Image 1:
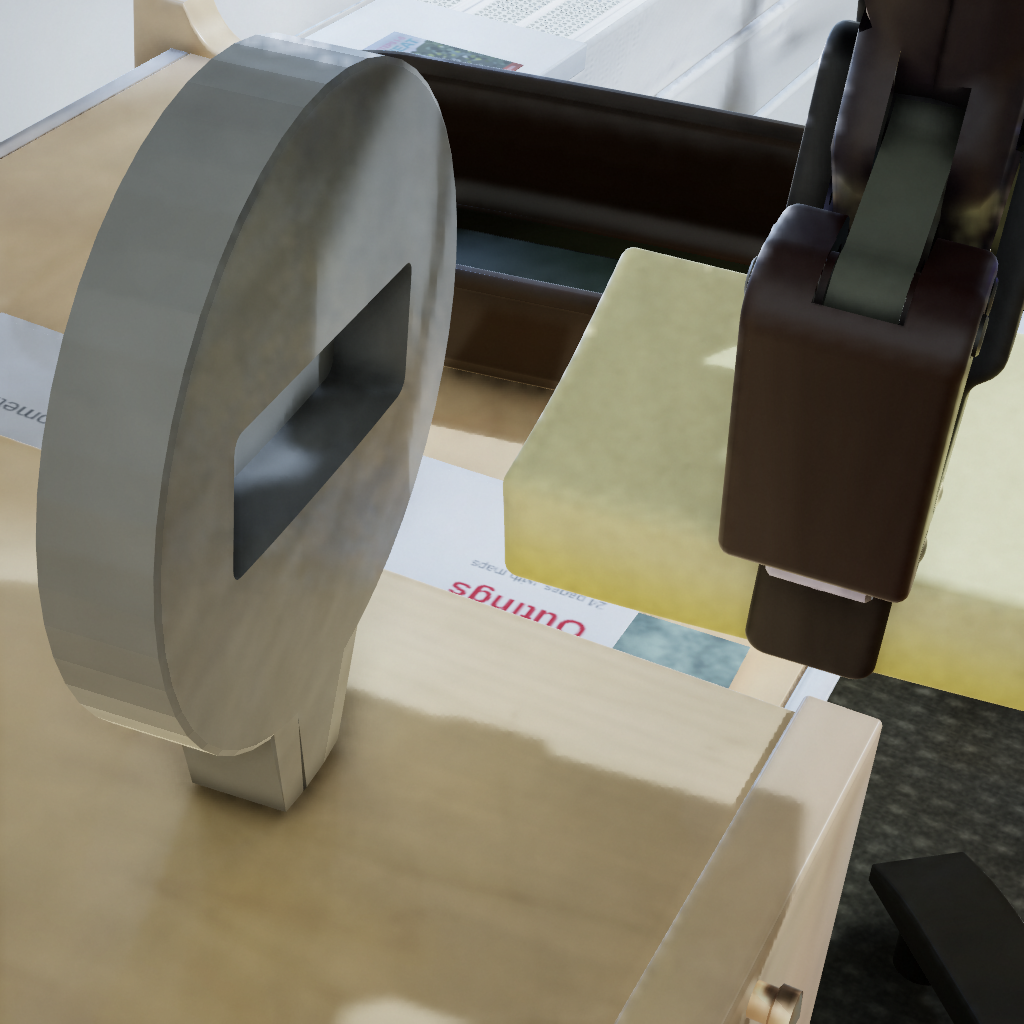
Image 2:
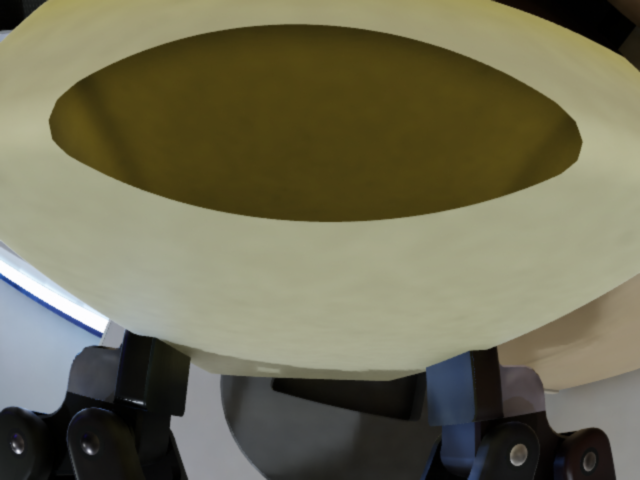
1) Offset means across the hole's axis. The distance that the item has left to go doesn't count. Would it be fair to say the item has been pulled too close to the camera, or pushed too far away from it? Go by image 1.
pushed
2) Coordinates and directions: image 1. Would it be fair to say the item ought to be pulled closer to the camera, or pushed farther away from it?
pulled
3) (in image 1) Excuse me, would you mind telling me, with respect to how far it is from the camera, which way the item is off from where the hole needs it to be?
Too far from the camera
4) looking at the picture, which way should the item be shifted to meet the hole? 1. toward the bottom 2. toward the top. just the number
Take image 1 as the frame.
1
